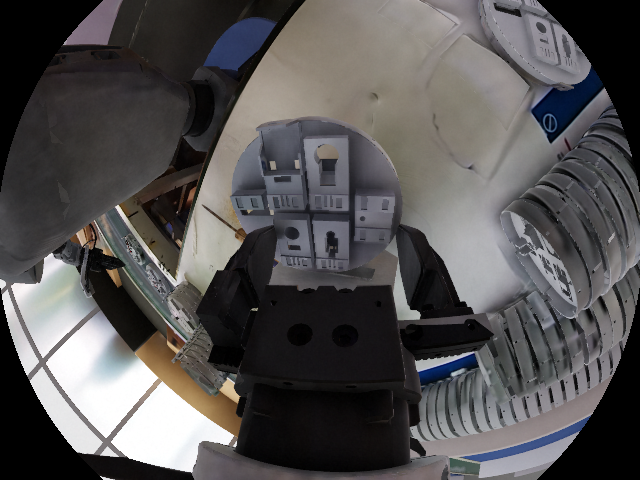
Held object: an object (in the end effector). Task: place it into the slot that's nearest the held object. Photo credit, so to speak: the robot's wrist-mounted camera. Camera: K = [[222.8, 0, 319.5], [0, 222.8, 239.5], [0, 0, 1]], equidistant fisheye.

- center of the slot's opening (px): (333, 268)
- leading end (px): (319, 267)
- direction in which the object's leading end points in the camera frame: [0.07, 0.79, 0.62]
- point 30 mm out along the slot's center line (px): (331, 234)
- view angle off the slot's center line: 54°
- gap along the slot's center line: 4.2 mm
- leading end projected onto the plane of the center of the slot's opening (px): (320, 271)
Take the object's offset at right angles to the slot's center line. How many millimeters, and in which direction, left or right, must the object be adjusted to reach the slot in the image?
10.3 mm, right
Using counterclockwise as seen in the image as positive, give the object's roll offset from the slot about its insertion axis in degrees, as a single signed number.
11
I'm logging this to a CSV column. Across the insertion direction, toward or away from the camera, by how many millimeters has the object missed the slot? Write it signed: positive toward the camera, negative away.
2.3
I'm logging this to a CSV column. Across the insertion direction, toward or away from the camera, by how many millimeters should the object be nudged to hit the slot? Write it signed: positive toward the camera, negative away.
-2.3
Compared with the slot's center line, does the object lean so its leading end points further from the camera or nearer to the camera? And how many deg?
10° further
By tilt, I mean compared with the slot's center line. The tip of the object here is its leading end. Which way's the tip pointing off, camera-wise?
Away from the camera.
